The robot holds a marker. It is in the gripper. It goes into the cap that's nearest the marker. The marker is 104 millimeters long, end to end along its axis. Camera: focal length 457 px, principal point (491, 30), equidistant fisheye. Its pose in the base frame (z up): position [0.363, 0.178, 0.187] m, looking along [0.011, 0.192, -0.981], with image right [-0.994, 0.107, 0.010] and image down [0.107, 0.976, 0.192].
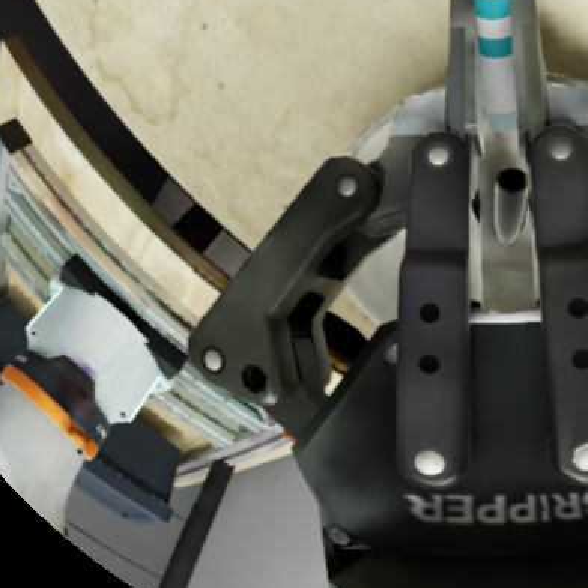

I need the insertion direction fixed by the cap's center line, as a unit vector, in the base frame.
[0.11, 0.89, -0.44]
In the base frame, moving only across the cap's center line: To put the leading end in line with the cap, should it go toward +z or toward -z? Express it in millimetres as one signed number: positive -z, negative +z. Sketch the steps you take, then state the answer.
Move to the right ≈ 4.2 mm, along [-0.99, 0.15, 0.08]
Move away from the viewer ≈ 3.3 mm, along [-0.13, -0.42, -0.90]
z: 4.2 × 0.08 + 3.3 × -0.9 = -2.6 mm
Answer: 2.6
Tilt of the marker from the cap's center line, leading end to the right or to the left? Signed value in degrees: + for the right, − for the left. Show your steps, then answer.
Leading end at (503, 135)
50 mm back along its center line: (493, 6)
If it were straight, that would be at (510, 6)
The difference has a component of 16.5 px to the left
At about 3.94 px/mm, that's 16.5 / 3.94 = 4.2 mm
Its rear end leans asin(4.2 / 50) = 5° that way, so its leading end points to the right
Answer: 5
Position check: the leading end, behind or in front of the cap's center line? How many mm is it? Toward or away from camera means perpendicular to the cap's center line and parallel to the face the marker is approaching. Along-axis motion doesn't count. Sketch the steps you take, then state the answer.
Leading end at (503, 135), cap at (512, 179)
Gap along the axis ≈ 30.4 mm
Pushed straight in, it lands at (500, 186)
Its miss has a component of 7.1 px toward the viewer
Scale that way ≈ 2.17 px/mm
Offset = 7.1 / 2.17 = 3.3 mm
Answer: 3.3 mm in front
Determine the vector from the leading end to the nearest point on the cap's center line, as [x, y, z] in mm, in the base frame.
[-4.5, -0.7, -2.6]
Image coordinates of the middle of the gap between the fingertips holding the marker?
(495, 13)
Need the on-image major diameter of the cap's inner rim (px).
28
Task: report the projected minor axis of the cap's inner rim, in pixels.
23
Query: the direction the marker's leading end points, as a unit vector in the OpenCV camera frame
[0.07, 0.80, 0.60]
